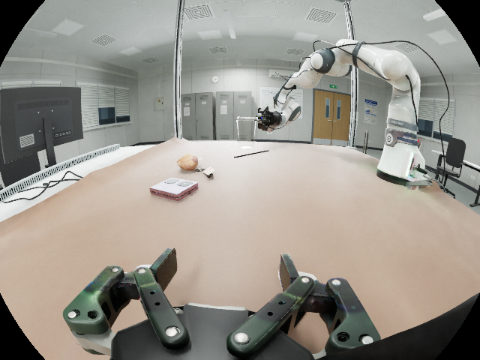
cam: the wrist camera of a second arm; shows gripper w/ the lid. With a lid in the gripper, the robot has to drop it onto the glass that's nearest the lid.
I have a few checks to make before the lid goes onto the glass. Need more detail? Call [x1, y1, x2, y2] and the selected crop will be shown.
[190, 70, 290, 170]
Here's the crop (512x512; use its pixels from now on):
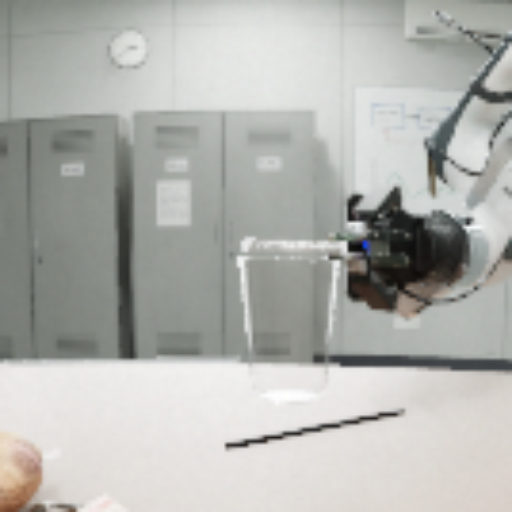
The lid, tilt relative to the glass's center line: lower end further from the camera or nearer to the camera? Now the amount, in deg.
further, 1°
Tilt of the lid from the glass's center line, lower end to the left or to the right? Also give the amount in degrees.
left, 1°
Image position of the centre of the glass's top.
(289, 257)
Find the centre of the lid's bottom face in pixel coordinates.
(294, 252)
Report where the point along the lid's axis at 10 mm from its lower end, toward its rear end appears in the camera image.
(295, 242)
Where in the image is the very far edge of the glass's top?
(289, 256)
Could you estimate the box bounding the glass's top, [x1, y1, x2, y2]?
[238, 256, 340, 258]
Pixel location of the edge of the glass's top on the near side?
(289, 257)
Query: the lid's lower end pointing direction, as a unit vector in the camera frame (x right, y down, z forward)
[-0.02, 0.94, 0.35]
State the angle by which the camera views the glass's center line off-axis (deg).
89°
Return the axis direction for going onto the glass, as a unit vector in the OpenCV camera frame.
[0.00, 0.94, 0.34]
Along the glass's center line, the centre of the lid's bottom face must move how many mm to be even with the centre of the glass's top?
Unclear at this size: roughly 0 to 26 mm. A closer look would help.
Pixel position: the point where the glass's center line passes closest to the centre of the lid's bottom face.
(289, 252)
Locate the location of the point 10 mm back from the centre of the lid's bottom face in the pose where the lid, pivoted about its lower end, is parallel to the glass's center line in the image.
(295, 242)
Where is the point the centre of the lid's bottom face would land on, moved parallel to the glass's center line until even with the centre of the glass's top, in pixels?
(294, 257)
